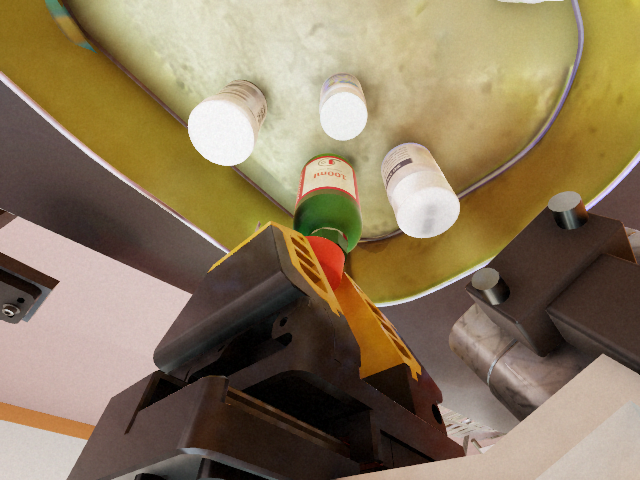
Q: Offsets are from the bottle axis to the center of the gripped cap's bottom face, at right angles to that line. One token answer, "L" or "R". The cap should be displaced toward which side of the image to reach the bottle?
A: R
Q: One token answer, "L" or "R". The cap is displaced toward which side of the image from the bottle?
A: L
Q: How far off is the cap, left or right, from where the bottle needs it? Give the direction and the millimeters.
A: 4.6 mm left
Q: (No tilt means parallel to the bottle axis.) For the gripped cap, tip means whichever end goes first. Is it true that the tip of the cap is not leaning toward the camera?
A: No
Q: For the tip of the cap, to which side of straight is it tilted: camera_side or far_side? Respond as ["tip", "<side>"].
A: ["tip", "camera_side"]
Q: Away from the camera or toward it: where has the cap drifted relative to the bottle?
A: Toward it
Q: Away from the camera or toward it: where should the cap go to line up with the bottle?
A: Away from it
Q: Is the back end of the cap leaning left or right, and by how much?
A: Left, 9°
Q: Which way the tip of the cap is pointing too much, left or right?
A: It points too much to the right.
